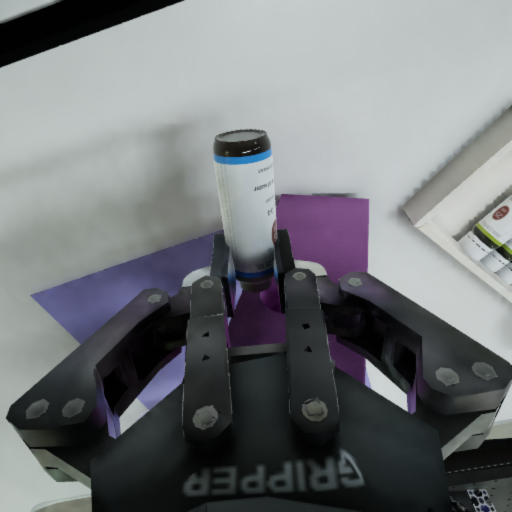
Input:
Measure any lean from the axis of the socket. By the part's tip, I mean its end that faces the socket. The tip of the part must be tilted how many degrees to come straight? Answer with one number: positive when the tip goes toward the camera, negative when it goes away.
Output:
-6°
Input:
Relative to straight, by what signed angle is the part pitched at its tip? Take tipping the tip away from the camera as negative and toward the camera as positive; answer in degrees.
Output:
+6°
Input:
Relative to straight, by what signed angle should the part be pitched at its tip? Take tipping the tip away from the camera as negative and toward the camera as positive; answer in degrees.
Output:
-6°
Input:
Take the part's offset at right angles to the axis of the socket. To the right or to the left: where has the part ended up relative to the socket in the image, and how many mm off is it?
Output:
To the left, 15.7 mm
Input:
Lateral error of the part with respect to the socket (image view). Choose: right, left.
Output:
Left
